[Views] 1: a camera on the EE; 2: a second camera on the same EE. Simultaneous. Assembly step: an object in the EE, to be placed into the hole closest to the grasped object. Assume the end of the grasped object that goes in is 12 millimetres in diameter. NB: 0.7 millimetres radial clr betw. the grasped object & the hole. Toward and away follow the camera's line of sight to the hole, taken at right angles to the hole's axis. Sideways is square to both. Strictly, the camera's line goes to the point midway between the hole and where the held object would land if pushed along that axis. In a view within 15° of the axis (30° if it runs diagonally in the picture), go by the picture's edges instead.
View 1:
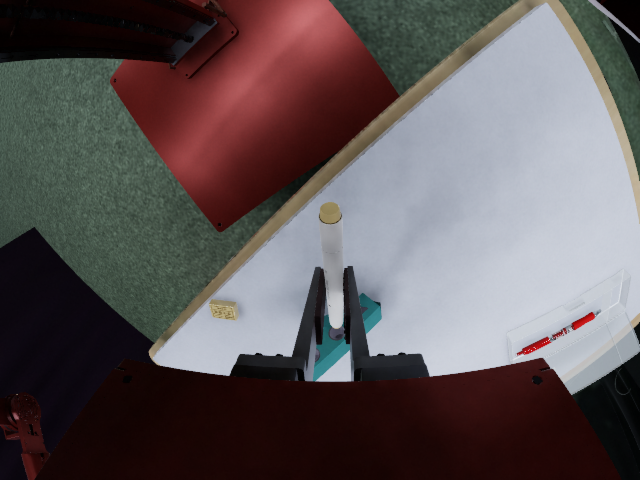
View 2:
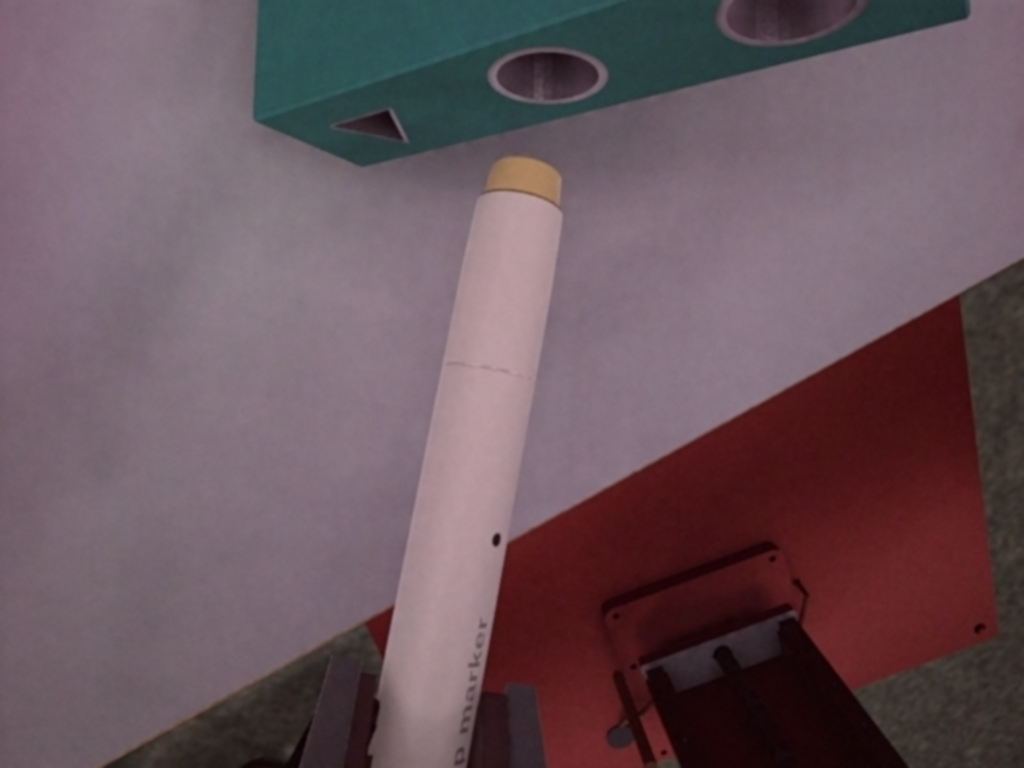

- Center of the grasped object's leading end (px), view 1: (336, 324)
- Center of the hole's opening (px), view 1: (336, 332)
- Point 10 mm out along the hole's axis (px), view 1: (334, 328)
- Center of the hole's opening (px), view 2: (547, 77)
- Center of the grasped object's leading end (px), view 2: (526, 170)
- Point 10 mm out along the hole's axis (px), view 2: (545, 152)
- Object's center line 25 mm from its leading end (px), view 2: (493, 352)
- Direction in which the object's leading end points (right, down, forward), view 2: [0.18, -0.97, 0.13]
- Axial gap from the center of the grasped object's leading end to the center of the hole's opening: 1.14 cm
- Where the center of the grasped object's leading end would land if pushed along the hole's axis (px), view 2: (528, 88)
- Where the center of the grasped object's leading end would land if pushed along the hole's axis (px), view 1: (338, 329)
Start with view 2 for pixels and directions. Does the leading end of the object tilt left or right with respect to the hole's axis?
Right
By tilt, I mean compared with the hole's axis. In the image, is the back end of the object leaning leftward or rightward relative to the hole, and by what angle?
Leftward, 9°
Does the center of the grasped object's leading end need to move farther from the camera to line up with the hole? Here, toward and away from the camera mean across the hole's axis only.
No
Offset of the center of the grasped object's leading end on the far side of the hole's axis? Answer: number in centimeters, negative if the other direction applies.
0.31
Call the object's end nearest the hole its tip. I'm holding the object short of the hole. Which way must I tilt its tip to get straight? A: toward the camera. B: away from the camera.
A
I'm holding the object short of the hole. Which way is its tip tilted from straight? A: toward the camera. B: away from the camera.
B
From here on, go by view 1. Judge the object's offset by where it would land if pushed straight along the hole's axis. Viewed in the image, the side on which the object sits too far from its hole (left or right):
Right
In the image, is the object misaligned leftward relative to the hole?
No
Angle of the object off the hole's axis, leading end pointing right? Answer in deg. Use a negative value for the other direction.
-8
